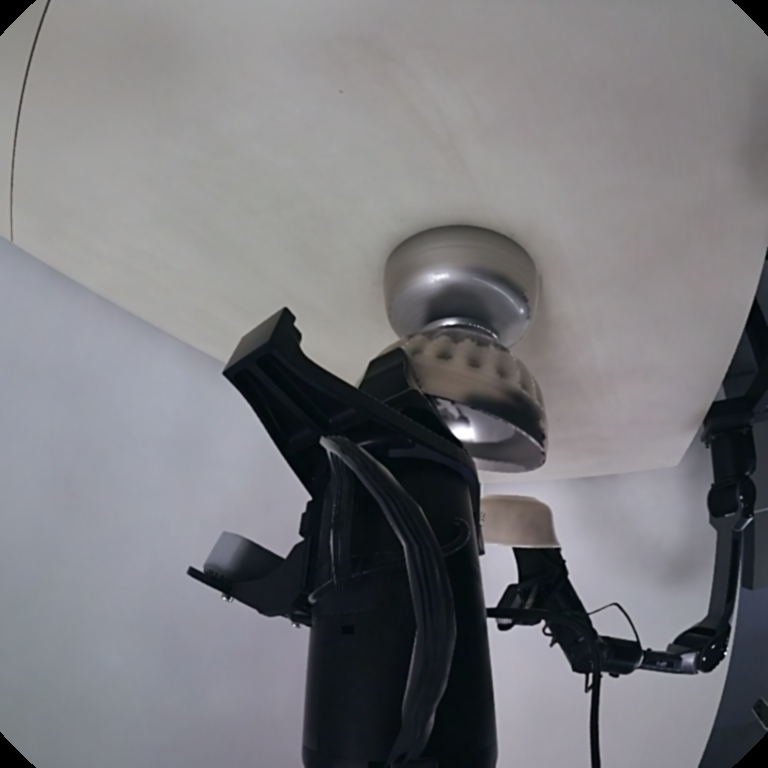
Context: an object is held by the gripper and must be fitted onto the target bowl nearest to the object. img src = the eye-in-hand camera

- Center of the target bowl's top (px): (459, 346)
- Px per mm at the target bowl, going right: 1.2
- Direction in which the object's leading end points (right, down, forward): [0.35, -0.87, 0.36]
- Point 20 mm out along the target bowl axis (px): (458, 369)
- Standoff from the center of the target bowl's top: 17 mm
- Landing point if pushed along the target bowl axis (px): (469, 335)
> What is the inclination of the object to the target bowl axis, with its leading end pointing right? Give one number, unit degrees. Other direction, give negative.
13
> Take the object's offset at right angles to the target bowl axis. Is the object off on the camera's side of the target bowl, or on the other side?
the camera's side
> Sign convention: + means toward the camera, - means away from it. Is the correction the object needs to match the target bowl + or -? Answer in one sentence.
The correction is -.
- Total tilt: 13 degrees
